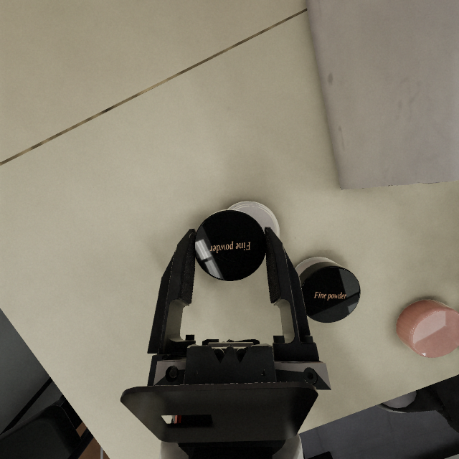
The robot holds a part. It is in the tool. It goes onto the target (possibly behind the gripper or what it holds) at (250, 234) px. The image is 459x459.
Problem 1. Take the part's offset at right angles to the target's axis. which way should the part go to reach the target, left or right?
right

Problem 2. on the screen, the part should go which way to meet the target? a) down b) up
b

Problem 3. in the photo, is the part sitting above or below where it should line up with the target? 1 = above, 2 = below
2

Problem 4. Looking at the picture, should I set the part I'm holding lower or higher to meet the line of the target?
higher
